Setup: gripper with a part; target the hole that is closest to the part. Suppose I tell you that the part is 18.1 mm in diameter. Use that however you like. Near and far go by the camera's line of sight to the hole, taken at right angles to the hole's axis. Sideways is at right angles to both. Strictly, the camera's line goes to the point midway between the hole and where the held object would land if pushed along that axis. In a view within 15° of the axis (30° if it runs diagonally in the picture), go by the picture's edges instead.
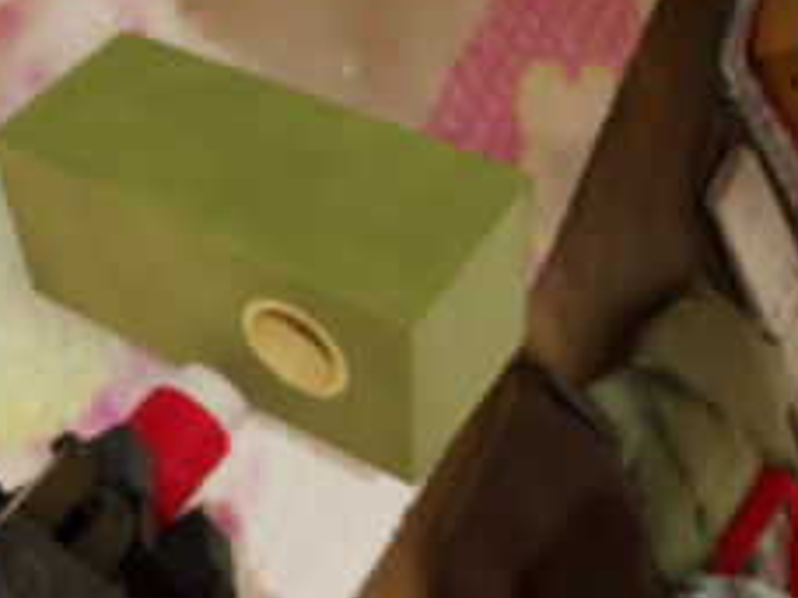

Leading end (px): [217, 390]
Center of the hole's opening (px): [294, 349]
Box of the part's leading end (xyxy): [186, 362, 249, 417]
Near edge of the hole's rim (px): [313, 329]
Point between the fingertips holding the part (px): [138, 486]
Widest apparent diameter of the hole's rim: 105 px
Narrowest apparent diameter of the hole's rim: 53 px
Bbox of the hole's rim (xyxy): [251, 308, 338, 388]
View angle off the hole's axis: 60°
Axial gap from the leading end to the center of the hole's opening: 10.5 mm

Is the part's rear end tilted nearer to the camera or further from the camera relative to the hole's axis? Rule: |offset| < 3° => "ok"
Further

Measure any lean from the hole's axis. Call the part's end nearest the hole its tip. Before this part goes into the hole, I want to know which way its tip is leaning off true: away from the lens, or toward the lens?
Toward the lens

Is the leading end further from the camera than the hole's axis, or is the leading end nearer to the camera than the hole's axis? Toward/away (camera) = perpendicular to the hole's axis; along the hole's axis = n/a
Further

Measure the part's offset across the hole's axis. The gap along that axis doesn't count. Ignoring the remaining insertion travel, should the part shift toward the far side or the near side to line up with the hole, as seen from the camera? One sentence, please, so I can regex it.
It should shift toward the near side.
